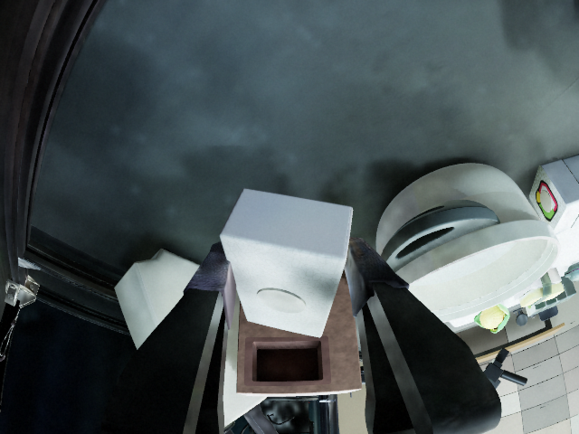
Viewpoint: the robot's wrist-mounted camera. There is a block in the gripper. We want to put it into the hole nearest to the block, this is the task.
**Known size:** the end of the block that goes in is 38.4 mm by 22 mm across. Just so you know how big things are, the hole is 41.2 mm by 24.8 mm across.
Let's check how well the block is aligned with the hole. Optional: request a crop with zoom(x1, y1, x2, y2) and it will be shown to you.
zoom(140, 174, 400, 434)
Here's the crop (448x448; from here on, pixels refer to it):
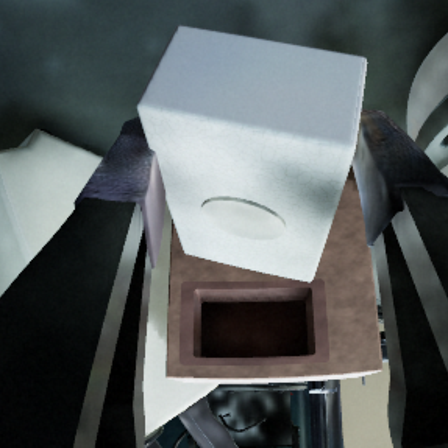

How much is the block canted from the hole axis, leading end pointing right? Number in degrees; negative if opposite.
0

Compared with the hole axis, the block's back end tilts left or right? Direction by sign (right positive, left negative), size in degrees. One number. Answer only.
0

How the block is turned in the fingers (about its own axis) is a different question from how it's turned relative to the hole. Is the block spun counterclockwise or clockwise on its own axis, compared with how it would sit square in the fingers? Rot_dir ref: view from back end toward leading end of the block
clockwise

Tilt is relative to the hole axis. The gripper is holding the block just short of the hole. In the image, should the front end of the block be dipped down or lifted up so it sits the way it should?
up

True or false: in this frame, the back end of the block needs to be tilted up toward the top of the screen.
False

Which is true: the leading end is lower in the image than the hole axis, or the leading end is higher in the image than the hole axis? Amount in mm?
21.6 mm higher

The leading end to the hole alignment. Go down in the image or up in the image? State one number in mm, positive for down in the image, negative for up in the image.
21.6

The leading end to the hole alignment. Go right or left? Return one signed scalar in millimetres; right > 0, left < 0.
-0.7

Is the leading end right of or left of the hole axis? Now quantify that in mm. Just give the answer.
0.7 mm right

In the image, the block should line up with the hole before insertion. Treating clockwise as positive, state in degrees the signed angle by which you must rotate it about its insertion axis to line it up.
-15°

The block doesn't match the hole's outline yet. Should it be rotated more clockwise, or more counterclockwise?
It should be rotated more counterclockwise.
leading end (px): (255, 236)
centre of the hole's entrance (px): (253, 322)
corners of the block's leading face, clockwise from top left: (204, 191), (325, 217), (311, 283), (183, 253)
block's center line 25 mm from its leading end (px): (255, 199)
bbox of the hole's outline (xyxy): [192, 286, 315, 357]
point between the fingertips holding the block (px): (259, 114)
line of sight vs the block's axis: 23 deg
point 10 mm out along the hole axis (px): (253, 318)
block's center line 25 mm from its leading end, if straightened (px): (255, 205)
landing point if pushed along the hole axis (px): (255, 264)
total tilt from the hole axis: 4 deg
